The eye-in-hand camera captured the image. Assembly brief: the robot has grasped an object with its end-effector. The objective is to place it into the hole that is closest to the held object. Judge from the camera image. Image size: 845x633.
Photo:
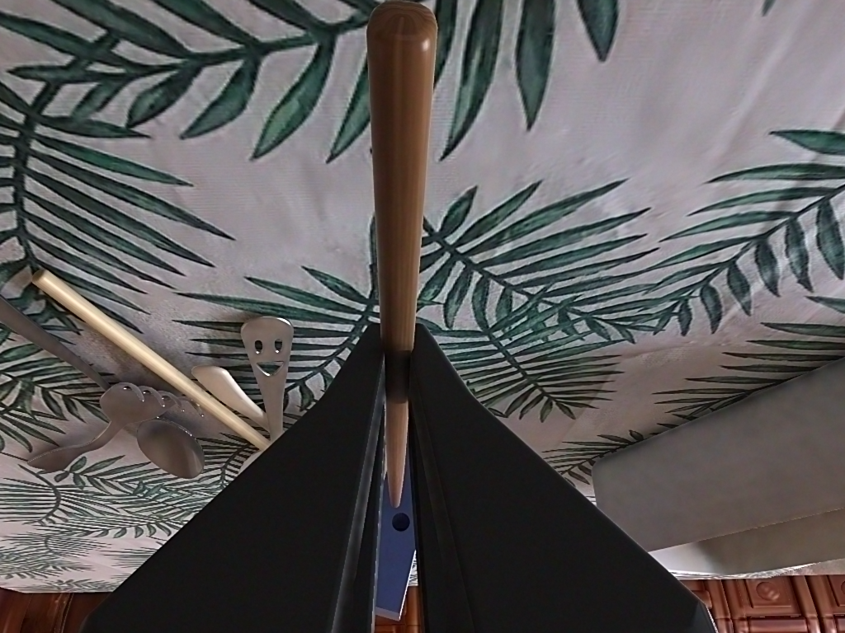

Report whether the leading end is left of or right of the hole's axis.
Left
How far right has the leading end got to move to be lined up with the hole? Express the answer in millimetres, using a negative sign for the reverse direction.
2.5
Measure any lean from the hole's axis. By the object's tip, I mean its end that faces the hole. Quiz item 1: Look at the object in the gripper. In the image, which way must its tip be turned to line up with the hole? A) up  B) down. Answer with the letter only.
B
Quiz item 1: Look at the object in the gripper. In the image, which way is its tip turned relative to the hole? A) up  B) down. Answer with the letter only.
A
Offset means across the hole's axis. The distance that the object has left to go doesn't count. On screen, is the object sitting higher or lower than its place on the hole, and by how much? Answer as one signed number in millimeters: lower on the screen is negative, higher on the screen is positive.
+6.1 mm
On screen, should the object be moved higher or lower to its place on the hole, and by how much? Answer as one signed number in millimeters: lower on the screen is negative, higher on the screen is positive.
-6.1 mm
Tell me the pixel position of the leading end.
(395, 503)
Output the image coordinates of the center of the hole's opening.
(400, 521)
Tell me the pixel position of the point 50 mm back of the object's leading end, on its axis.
(395, 477)
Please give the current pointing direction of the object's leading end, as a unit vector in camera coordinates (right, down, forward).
[-0.04, 0.46, 0.89]
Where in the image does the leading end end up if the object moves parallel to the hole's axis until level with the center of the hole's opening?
(395, 506)
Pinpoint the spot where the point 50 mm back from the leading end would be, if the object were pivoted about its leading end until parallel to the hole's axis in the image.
(396, 465)
